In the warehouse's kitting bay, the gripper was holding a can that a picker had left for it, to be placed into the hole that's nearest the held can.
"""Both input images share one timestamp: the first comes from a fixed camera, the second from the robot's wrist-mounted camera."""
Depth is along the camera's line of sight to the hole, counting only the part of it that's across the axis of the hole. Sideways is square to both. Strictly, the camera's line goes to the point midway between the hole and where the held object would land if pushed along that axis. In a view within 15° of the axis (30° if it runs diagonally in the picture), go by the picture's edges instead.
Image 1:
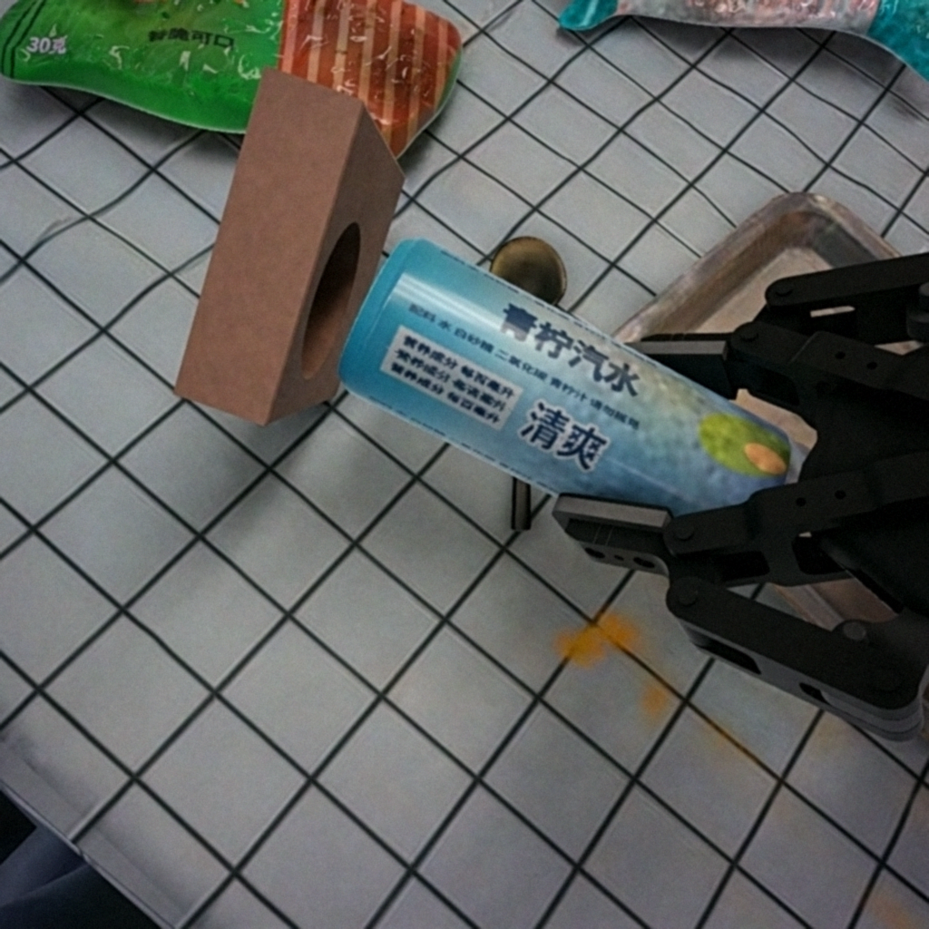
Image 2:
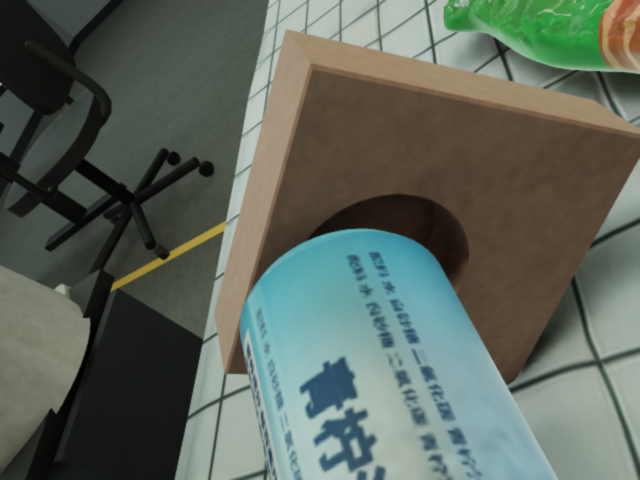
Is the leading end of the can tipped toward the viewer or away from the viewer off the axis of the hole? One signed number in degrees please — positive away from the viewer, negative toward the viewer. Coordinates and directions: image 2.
-7.9

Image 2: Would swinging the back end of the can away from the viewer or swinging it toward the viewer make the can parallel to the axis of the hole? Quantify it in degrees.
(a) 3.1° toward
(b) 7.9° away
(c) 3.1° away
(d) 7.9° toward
d

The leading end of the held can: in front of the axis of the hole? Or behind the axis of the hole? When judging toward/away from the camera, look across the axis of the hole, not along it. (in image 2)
In front

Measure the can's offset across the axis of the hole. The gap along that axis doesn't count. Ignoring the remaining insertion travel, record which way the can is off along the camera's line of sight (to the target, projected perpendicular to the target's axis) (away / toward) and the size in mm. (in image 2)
Toward, 14 mm

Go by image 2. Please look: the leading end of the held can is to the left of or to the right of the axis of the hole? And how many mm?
13 mm left

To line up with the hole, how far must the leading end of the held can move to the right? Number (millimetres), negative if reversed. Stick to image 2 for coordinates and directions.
13

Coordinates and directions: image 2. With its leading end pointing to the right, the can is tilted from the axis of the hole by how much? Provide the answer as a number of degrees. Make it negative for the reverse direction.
3.0

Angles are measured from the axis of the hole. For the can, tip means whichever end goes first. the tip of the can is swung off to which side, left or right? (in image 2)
right

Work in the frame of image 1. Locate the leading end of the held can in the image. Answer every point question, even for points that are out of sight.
(371, 308)

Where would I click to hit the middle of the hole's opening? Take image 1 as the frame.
(332, 302)

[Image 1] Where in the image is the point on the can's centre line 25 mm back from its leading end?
(442, 345)

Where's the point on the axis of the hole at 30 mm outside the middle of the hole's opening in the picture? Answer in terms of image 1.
(416, 332)

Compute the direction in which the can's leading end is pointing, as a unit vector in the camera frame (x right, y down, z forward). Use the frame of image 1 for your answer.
[-0.89, -0.45, -0.09]

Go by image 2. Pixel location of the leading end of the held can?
(339, 297)

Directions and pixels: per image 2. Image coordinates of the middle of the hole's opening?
(380, 277)

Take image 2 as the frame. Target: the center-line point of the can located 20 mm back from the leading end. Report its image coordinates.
(361, 358)

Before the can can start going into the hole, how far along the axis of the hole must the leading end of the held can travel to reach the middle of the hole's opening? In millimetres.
16 mm

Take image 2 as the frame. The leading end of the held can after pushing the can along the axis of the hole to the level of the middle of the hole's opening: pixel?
(324, 262)

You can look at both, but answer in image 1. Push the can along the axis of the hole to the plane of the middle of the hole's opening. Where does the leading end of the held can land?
(322, 290)

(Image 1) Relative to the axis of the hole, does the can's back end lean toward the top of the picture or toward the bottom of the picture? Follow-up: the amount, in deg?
7.9° down

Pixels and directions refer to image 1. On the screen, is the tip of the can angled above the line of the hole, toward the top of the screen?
Yes
